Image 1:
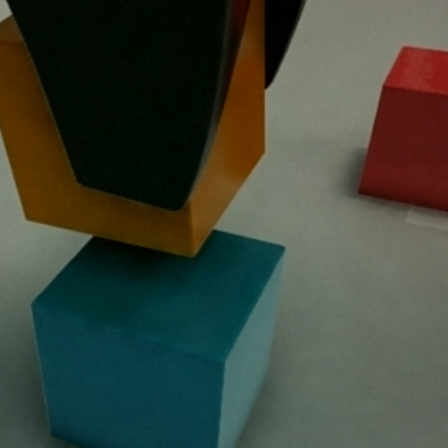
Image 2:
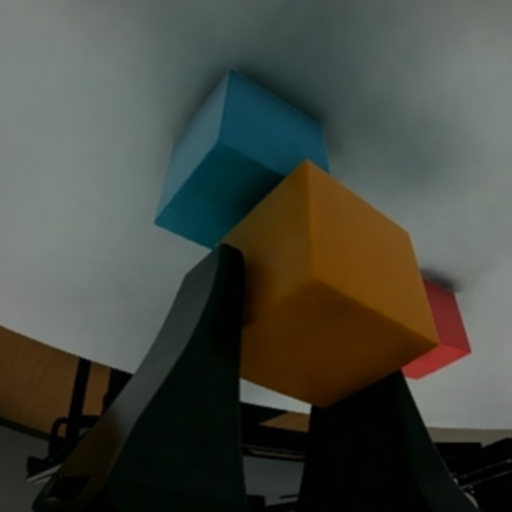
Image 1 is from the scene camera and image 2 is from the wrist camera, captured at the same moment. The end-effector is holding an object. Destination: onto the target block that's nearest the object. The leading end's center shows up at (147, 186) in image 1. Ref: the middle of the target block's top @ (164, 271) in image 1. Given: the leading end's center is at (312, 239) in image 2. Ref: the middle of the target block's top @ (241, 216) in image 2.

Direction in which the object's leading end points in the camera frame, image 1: [0.13, 0.73, 0.67]
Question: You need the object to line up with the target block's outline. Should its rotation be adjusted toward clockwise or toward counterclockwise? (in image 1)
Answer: It should be adjusted toward counterclockwise.
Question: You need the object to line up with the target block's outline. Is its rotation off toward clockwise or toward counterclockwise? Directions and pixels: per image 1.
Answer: It's off toward clockwise.
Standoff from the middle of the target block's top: 8.4 mm
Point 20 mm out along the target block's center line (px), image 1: (165, 184)
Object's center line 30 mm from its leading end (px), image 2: (317, 323)
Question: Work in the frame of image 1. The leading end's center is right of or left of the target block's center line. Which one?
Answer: Left
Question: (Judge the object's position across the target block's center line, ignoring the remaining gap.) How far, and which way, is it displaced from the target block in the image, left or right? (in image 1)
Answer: 3.6 mm left
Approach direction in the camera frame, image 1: [0.02, 0.78, 0.62]
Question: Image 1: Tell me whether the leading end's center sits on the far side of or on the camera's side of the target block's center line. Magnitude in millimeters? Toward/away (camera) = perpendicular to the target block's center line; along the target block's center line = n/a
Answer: Far side, 20.4 mm
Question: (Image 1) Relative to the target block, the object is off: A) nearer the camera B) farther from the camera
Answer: B
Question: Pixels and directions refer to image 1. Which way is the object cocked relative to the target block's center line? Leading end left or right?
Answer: Right
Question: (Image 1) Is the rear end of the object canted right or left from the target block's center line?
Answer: Left
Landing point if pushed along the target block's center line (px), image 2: (310, 217)
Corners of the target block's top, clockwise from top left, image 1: (119, 204), (288, 242), (225, 361), (27, 303)
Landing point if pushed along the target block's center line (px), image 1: (147, 219)
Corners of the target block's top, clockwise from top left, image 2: (218, 140), (337, 205), (258, 272), (151, 225)
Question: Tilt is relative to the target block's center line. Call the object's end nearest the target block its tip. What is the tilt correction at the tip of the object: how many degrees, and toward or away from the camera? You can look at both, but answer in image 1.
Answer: 4° toward the camera
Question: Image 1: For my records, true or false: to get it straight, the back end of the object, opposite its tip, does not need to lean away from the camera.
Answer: False
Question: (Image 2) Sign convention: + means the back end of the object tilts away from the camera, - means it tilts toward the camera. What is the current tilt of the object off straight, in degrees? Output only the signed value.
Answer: -7
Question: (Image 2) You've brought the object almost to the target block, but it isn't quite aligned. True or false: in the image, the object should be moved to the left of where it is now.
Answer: True
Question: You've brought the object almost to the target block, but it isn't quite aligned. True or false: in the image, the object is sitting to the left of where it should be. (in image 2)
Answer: False
